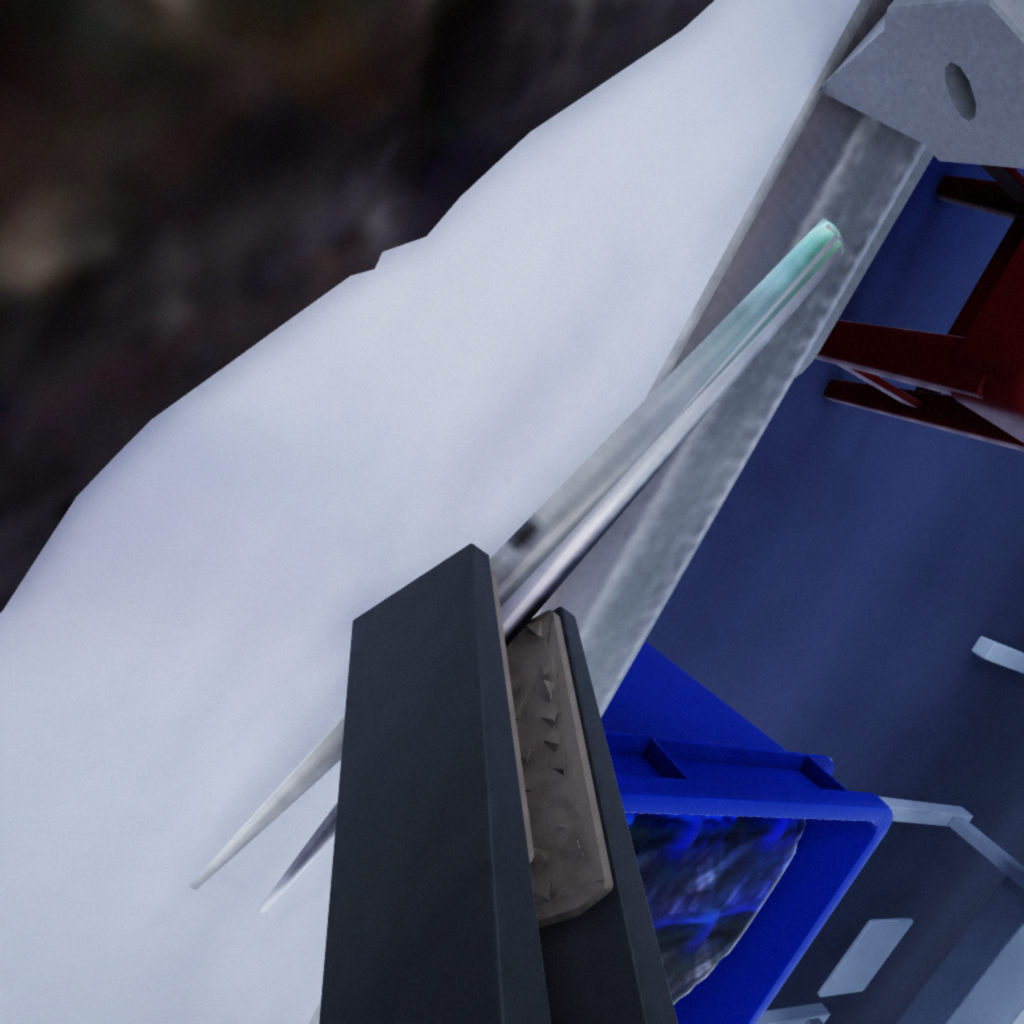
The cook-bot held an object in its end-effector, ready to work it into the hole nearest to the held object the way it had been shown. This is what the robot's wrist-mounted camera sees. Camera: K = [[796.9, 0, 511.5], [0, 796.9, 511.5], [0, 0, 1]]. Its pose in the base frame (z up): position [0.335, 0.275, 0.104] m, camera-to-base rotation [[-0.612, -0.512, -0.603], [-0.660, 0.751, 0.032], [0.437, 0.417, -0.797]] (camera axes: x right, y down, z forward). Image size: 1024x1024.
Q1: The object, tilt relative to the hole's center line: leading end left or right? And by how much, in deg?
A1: Right, 1.0°

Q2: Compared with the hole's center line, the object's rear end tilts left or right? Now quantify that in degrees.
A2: Left, 1.0°

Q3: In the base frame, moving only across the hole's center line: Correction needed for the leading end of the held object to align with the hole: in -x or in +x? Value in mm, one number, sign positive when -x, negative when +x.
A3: 3.2

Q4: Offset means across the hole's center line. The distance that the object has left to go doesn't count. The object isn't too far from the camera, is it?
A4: No, it isn't.

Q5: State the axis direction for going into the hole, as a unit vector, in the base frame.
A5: [0.00, -1.00, 0.00]

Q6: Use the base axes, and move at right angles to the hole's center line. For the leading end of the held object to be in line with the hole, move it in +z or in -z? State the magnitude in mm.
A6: -z, 3.6 mm

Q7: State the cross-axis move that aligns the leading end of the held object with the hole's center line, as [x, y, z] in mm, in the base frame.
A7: [-3.2, 0.0, -3.6]

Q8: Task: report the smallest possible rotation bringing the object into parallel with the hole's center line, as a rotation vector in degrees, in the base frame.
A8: [4, 0, -2]

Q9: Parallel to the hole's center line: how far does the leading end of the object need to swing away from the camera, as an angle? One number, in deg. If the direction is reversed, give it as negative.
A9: 4.4

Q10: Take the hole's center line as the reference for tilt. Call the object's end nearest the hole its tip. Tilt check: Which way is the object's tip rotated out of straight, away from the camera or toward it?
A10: The tip is rotated 4.4° toward the camera.

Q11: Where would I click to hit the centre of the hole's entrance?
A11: (960, 92)

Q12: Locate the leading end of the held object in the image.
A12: (837, 232)

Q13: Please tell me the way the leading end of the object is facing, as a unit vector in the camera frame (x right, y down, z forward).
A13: [0.66, -0.74, -0.11]

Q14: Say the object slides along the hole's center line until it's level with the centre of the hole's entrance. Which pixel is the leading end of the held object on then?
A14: (976, 74)

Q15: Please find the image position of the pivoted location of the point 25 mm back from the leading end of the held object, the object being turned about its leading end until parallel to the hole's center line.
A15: (726, 357)

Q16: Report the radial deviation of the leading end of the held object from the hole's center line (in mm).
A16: 4.8 mm
